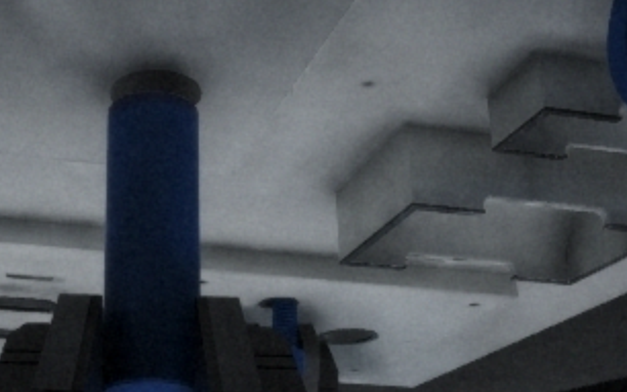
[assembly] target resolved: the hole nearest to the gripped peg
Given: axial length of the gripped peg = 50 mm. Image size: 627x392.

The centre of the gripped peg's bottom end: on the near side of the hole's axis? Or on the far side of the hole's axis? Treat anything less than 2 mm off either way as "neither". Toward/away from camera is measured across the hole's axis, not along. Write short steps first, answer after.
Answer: Leading end at (153, 112), hole at (155, 94)
Gap along the axis ≈ 6.8 mm
Pushed straight in, it lands at (153, 78)
Its miss has a component of 16.6 px to the near side
Scale that way ≈ 2.84 px/mm
Offset = 16.6 / 2.84 = 5.8 mm
Final answer: Near side
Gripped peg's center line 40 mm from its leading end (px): (150, 331)
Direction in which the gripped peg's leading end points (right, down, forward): [0.02, -0.95, 0.30]
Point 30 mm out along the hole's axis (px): (154, 248)
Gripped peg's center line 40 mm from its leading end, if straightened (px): (151, 331)
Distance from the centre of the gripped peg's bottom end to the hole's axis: 5.9 mm
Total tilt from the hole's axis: 0°
